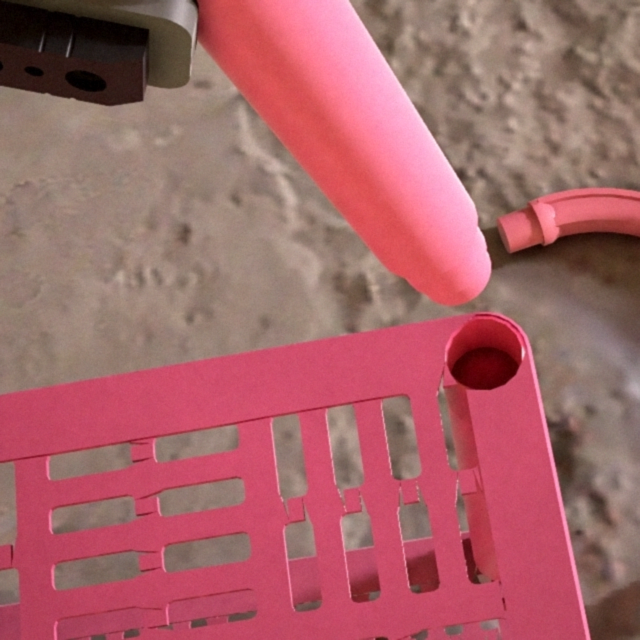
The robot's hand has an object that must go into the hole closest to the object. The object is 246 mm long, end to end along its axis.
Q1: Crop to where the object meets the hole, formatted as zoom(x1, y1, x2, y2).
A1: zoom(270, 130, 600, 460)
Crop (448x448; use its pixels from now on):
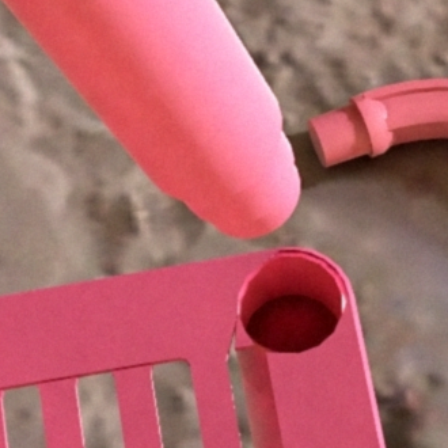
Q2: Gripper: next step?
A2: Tilt the object's upper end 13.1° right, pivoting on its leading end. Shift the object 5 mm right. Then slide it straight in.
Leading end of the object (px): [250, 191]
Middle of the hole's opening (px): [289, 304]
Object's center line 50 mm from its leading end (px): [160, 65]
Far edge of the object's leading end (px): [246, 146]
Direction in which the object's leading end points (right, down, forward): [0.36, 0.36, 0.86]
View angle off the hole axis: 21.1°
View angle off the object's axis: 28.5°
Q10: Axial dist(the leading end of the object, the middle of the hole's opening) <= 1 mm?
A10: No
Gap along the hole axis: 56 mm
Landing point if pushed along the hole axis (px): [264, 305]
